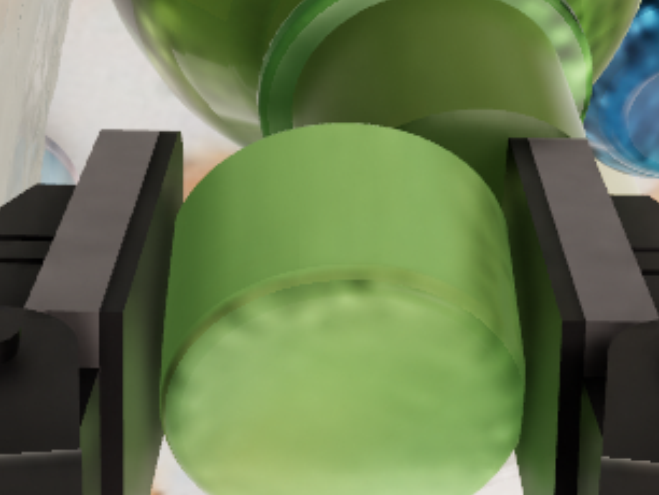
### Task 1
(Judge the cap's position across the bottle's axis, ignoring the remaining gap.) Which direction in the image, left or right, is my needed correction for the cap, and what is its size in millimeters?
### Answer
Right, 10.6 mm

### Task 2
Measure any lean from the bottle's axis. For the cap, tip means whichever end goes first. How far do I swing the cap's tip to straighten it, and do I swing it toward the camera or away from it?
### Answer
2°, toward the camera

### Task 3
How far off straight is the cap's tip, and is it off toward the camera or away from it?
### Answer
2°, away from the camera

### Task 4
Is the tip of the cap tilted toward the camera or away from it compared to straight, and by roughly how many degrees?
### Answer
Away from the camera, 2°

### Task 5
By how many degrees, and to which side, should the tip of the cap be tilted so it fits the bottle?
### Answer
5° to the left

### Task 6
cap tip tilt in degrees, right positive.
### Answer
5

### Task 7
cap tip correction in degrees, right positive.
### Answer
-5
